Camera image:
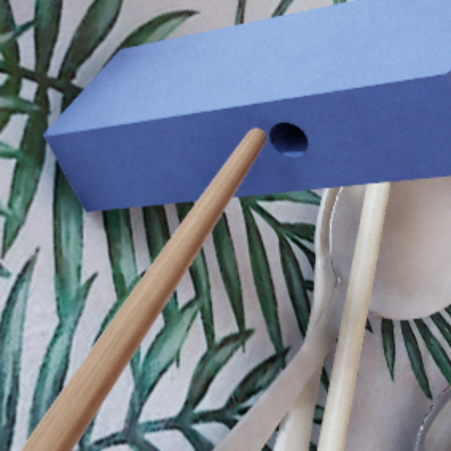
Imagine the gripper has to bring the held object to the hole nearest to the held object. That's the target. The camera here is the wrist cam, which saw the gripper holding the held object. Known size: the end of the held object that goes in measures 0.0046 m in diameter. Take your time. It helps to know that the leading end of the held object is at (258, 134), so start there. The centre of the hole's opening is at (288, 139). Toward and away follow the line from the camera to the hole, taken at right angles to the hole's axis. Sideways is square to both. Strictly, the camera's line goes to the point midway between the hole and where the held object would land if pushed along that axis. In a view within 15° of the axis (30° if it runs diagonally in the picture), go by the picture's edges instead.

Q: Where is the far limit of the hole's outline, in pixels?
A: (280, 152)

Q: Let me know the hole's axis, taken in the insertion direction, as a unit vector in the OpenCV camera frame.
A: [0.44, -0.60, 0.66]

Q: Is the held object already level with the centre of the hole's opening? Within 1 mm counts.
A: no

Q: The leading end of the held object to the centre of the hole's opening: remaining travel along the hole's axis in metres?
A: 0.0039 m

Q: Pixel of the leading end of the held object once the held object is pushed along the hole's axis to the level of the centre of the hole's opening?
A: (267, 122)

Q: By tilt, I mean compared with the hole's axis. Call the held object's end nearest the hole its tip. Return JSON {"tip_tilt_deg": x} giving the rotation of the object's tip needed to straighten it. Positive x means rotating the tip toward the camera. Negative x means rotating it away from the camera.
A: {"tip_tilt_deg": 4}

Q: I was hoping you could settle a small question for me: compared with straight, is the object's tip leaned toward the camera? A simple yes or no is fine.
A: No
